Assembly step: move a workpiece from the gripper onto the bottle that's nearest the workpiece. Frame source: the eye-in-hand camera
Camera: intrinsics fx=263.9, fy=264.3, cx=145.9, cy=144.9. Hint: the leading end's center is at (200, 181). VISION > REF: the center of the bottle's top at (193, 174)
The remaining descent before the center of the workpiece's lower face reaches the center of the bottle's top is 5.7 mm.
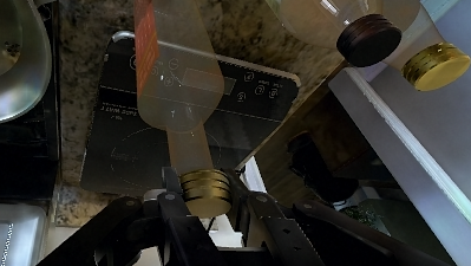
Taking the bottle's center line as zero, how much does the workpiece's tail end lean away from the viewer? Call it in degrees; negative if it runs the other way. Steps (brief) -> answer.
Leading end at (200, 181)
10 mm back along its center line: (202, 197)
If it were straight, that would be at (203, 197)
The difference has a component of 0.2 px away from the viewer
At about 0.78 px/mm, that's 0.2 / 0.78 = 0.3 mm
Its tail end leans asin(0.3 / 10) = 2° that way, so its leading end points toward the viewer
=> 2

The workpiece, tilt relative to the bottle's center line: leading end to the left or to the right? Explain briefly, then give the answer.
Leading end at (200, 181)
10 mm back along its center line: (202, 197)
If it were straight, that would be at (203, 197)
The difference has a component of 1.2 px to the left
At about 1.82 px/mm, that's 1.2 / 1.82 = 0.7 mm
Its tail end leans asin(0.7 / 10) = 4° that way, so its leading end points to the right
=> right

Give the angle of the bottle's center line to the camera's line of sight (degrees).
60

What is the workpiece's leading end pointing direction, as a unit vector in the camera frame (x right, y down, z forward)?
[0.01, -0.82, 0.58]

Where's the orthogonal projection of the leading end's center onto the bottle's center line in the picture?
(194, 182)
